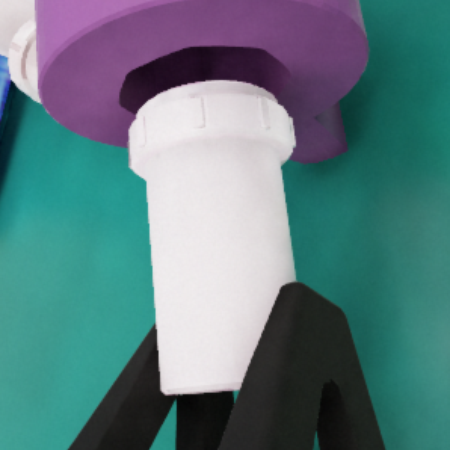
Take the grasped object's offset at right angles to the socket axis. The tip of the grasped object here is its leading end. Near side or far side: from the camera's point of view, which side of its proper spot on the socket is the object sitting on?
Far side
